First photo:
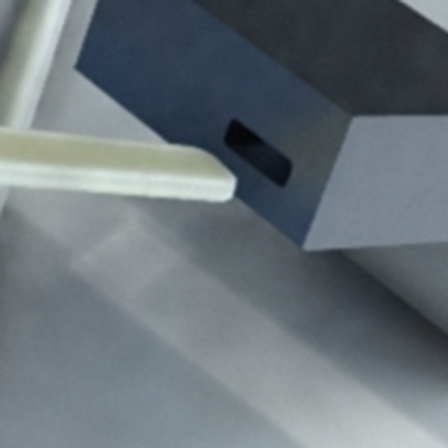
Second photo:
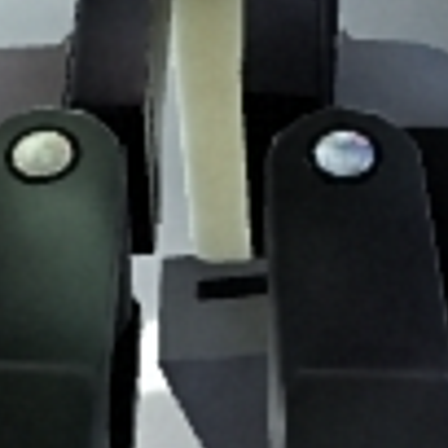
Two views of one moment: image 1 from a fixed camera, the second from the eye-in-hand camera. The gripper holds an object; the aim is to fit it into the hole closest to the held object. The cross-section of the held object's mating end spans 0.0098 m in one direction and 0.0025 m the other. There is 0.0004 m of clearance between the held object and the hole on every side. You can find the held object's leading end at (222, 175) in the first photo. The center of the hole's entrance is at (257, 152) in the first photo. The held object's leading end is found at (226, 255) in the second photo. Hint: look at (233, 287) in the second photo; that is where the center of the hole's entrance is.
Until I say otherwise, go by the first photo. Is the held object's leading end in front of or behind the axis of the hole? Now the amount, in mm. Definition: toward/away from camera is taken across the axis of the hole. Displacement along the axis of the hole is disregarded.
behind, 1.2 mm
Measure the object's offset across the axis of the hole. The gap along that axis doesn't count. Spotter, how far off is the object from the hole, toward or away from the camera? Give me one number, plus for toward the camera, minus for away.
-1.2 mm
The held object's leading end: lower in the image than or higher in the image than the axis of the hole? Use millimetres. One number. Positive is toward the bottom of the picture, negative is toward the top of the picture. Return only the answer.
2.3
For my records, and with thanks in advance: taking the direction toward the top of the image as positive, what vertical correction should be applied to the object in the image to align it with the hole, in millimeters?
+2.3 mm
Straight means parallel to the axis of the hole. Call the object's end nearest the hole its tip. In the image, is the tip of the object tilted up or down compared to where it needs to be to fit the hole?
down
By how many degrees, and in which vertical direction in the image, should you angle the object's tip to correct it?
6° up
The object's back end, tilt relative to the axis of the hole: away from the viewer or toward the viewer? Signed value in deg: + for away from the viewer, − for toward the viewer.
10
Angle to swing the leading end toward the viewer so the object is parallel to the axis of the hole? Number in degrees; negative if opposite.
-10
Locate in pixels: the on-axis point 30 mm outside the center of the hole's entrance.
(42, 157)
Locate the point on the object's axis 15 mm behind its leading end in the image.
(101, 164)
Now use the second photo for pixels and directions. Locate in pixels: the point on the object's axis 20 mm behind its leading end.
(223, 171)
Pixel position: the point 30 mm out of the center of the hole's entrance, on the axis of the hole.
(179, 164)
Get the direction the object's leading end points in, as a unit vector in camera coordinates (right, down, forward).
[0.06, 0.67, 0.74]
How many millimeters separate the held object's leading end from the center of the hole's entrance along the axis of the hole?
4.1 mm
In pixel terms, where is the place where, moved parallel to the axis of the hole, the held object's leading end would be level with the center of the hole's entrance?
(233, 270)
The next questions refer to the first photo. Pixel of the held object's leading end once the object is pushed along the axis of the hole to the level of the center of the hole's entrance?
(250, 174)
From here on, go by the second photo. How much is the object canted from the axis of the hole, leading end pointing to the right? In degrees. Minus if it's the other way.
-11
